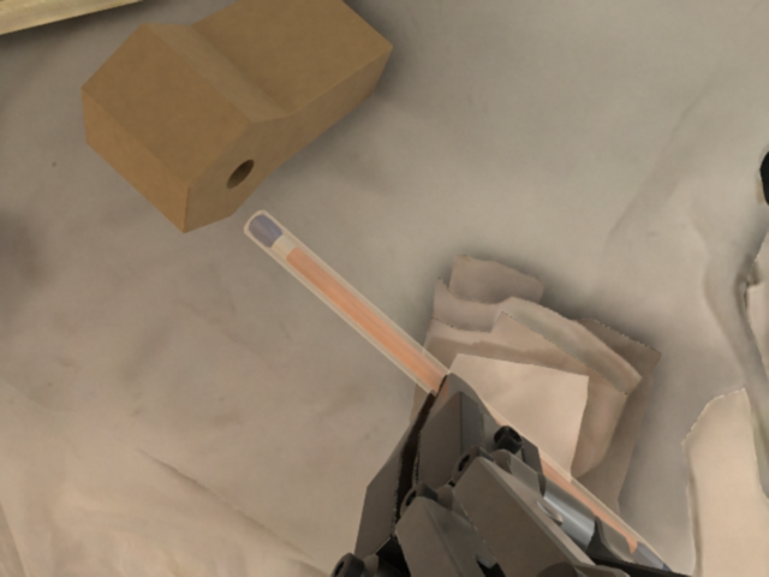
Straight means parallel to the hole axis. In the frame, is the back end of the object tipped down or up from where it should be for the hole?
up

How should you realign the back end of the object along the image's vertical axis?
Tilt it down

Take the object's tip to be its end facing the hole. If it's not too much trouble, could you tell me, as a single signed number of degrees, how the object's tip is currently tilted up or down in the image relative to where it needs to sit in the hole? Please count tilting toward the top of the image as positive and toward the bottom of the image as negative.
-2°

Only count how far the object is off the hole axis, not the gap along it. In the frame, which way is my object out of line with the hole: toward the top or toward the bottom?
bottom

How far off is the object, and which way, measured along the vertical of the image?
6.5 mm toward the bottom

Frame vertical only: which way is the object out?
Toward the bottom

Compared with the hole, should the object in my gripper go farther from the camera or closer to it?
It should go farther from the camera.

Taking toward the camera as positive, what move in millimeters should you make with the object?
-1.6 mm

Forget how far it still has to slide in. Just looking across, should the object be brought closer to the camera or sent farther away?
farther away
